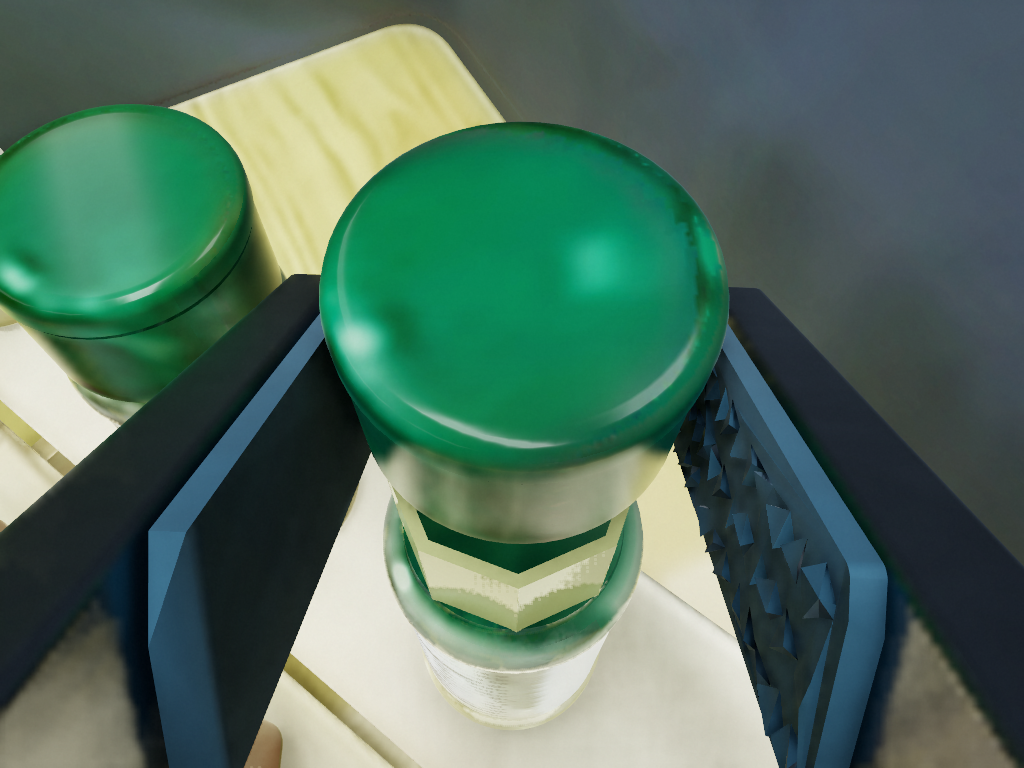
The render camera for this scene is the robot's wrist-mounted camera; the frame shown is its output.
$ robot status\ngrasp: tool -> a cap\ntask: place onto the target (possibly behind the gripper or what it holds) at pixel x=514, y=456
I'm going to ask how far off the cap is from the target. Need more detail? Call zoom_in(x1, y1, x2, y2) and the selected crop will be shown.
zoom_in(230, 180, 770, 720)
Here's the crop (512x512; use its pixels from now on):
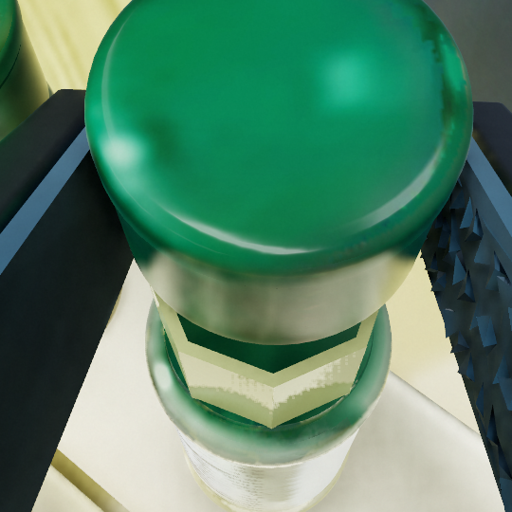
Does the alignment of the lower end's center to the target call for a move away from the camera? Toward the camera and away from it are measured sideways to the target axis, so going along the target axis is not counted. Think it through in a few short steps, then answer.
Lower end at (274, 199), target at (269, 262)
Gap along the axis ≈ 3.9 mm
Pushed straight on, it lands at (274, 215)
Its miss has a component of 47.2 px away from the camera
Scale that way ≈ 7.76 px/mm
Offset = 47.2 / 7.76 = 6.1 mm
Answer: No
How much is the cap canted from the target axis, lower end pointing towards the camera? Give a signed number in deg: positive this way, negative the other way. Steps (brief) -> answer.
If it were straight, the cap would be seen about 28° from end-on
It's seen about 27° from end-on
Its rear end leans 28 - 27 = 1° towards the camera, so its lower end points away from the camera
Answer: -1
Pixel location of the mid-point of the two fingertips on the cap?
(276, 175)
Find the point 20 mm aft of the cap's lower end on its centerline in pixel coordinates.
(278, 102)
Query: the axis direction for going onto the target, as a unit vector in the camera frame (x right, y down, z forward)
[0.00, 0.48, 0.88]
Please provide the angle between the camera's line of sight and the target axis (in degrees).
24 degrees
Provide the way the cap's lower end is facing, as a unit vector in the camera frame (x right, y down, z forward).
[-0.01, 0.45, 0.89]
